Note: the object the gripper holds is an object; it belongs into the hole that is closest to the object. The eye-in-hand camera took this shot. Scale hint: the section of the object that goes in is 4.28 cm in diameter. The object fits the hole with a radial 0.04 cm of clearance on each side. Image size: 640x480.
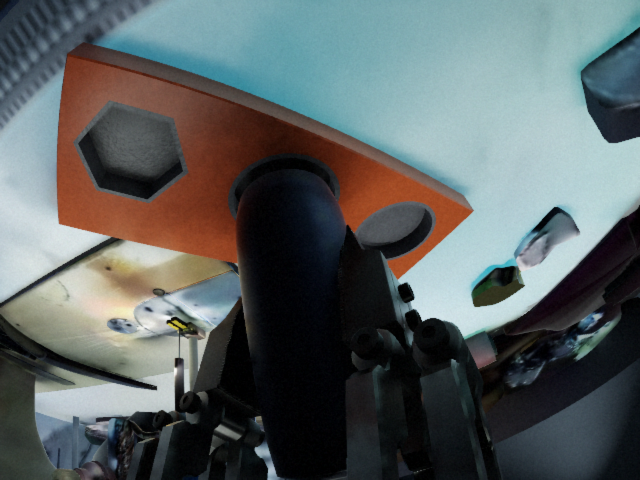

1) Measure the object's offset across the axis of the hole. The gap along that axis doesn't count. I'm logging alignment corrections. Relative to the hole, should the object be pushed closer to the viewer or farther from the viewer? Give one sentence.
It should be pushed closer to the viewer.
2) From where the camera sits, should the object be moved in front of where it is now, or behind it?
in front
